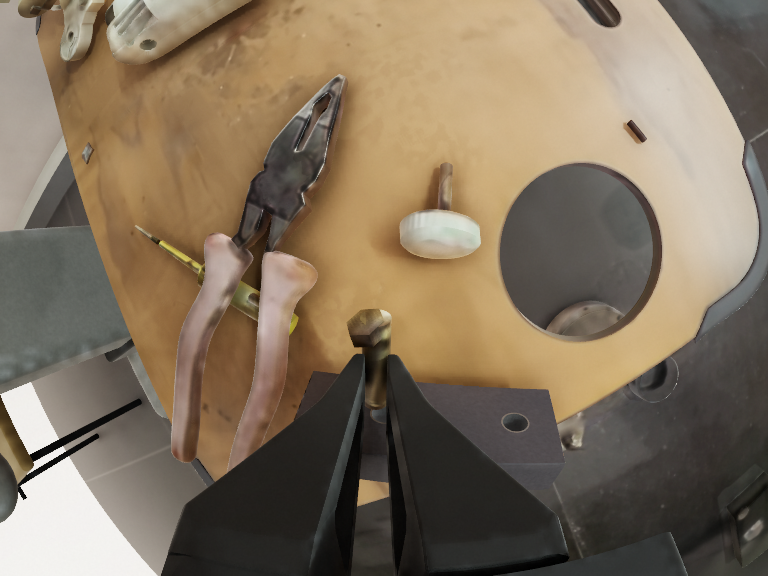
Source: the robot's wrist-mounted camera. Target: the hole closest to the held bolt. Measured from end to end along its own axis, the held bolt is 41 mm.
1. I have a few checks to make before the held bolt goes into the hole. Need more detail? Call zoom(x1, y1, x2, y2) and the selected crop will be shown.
zoom(300, 320, 460, 480)
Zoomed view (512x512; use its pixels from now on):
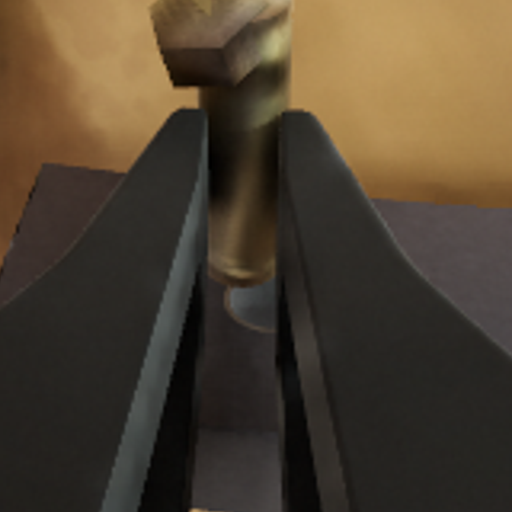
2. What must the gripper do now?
Swing the held bolt's tail end 4° further from the camera, pivoting on its leading end. Move the held bolt 3 mm to the right and 2 mm further from the camera. Then push it straight in.
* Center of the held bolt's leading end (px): (241, 265)
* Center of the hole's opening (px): (272, 299)
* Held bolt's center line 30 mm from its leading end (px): (236, 74)
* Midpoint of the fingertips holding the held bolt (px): (243, 158)
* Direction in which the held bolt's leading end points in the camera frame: [0.00, 0.81, 0.59]
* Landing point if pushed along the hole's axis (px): (242, 313)
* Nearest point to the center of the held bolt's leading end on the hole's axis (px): (272, 251)
